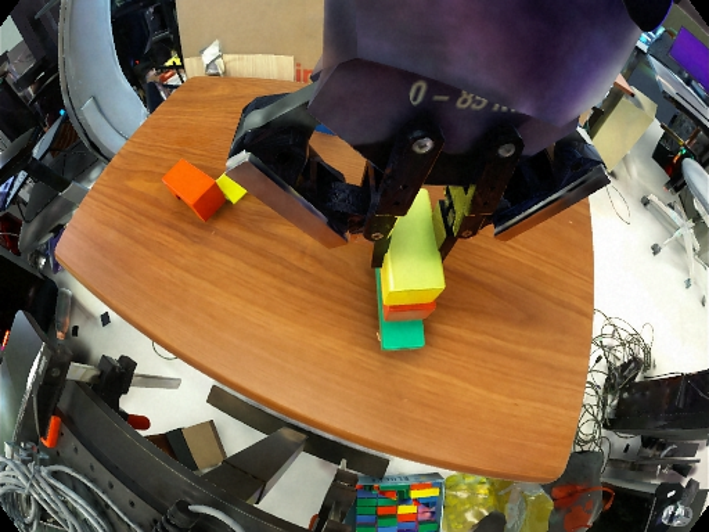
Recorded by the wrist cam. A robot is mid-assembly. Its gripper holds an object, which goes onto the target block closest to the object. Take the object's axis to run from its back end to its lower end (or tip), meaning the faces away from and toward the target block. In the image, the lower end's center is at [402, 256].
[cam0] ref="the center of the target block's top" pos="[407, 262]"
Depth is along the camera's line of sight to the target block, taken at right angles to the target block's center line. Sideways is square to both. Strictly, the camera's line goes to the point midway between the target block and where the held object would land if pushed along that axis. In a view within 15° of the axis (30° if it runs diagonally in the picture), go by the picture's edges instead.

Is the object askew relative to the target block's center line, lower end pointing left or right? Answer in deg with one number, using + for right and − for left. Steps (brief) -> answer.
Lower end at [402, 256]
20 mm back along its center line: [408, 242]
If it were straight, that would be at [407, 241]
The difference has a component of 0.3 px right
At about 1.82 px/mm, that's 0.3 / 1.82 = 0.2 mm
Its back end leans asin(0.2 / 20) = 1° that way, so its lower end points left
Final answer: -1
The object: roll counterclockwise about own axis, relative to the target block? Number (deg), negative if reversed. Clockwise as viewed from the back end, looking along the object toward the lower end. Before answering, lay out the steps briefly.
Across its lower end, its midline runs from [378, 257] to [425, 255]
Matched to the target block, that would run from [378, 257] to [425, 256]
So it's rolled about 0°
Final answer: 0
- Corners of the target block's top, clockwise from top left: [380, 220], [423, 220], [437, 308], [388, 311]
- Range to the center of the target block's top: 18.1 cm
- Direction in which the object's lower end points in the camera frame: [0.00, 0.38, 0.93]
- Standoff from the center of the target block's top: 1.6 mm
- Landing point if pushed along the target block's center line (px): [402, 258]
